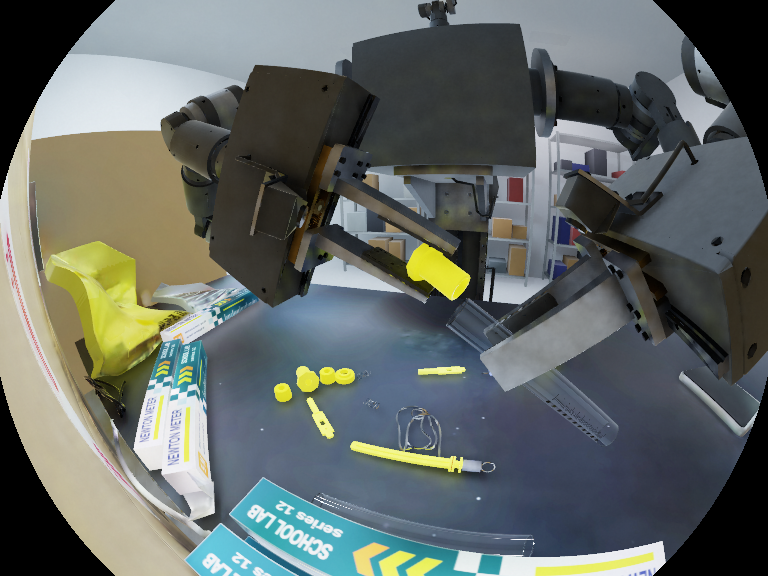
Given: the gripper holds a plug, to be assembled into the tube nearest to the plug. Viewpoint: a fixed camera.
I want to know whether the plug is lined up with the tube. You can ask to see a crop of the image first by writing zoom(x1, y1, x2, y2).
zoom(400, 210, 540, 350)
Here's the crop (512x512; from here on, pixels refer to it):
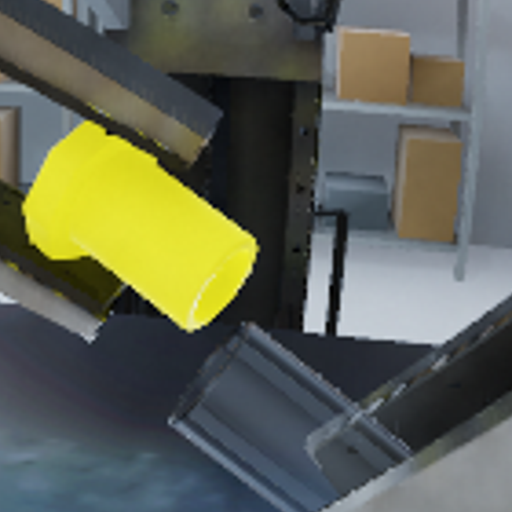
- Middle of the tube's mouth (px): (207, 371)
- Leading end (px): (222, 286)
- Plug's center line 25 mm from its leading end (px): (96, 189)
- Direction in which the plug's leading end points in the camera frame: [0.65, 0.58, -0.49]
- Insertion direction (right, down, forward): [0.79, 0.60, -0.14]
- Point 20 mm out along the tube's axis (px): (98, 287)
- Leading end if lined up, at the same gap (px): (175, 346)
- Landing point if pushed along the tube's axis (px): (256, 312)

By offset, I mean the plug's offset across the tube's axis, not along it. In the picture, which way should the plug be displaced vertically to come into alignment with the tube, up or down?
Down

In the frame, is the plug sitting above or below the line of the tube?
Above

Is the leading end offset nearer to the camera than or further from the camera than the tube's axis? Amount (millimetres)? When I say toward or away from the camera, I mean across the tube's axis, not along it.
Unclear from this view: probably between 9 mm nearer and 8 mm further. I'd look again from closer, or from another side.

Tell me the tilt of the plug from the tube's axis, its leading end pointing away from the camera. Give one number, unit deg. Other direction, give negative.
-22

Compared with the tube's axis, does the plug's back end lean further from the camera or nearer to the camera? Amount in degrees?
Further, 22°
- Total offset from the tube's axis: 11 mm
